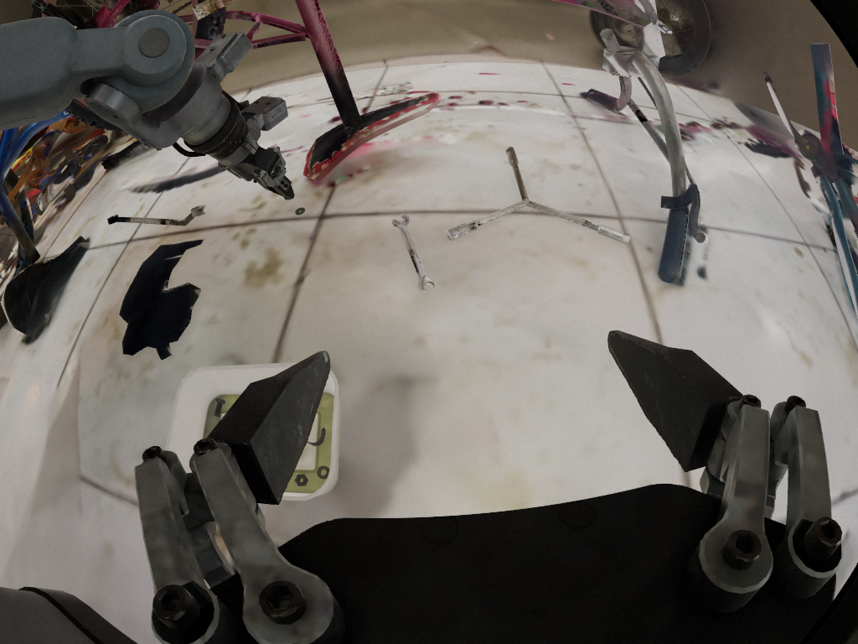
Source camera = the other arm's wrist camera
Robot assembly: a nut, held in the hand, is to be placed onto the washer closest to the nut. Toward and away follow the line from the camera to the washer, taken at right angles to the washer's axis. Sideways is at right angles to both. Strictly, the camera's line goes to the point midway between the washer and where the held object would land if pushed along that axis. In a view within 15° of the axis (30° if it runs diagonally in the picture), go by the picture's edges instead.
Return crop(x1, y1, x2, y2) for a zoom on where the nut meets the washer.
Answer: crop(250, 170, 350, 270)
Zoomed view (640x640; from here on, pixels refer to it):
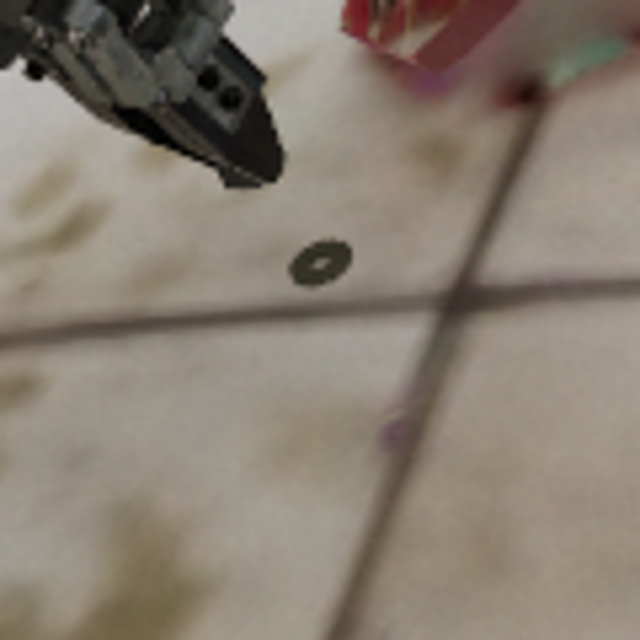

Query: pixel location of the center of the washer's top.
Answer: (319, 259)

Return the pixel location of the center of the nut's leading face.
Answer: (251, 170)

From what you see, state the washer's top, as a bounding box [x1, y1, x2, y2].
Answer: [288, 238, 350, 281]

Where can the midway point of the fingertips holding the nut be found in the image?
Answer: (255, 166)

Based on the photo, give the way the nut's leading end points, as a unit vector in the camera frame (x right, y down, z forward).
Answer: [-0.02, 0.49, 0.87]

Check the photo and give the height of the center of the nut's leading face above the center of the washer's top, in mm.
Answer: 34.0

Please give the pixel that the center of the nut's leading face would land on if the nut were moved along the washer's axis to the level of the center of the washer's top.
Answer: (297, 279)
